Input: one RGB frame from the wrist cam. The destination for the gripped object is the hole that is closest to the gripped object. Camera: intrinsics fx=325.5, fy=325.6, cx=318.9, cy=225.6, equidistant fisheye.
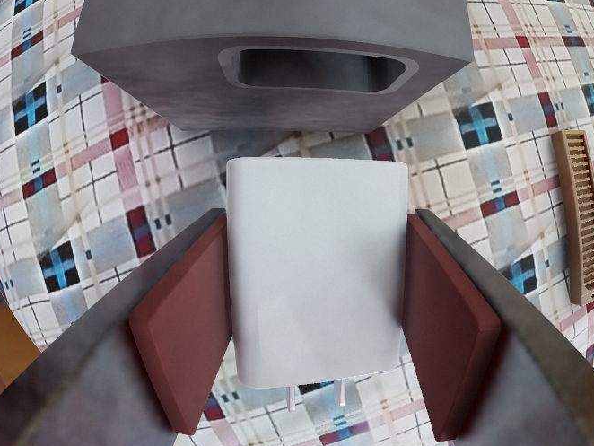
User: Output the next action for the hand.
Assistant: Twist the gripped object 7° counterclockwise, as seen from its back end. Shift the gripped object 2 mm away from the camera. Then push it straight in.
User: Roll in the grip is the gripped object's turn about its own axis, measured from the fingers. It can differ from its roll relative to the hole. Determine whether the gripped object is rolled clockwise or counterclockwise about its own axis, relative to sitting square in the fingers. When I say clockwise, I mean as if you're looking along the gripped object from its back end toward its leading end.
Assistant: Clockwise
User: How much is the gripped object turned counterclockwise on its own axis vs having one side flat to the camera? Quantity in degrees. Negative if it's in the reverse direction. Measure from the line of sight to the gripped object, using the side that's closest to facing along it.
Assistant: -14
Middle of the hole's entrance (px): [317, 72]
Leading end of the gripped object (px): [315, 163]
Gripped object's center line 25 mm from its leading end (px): [315, 277]
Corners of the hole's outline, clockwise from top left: [227, 49], [414, 62], [382, 93], [239, 86]
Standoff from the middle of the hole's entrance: 22 mm
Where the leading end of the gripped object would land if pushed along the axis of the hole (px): [317, 68]
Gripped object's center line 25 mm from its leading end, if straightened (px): [313, 277]
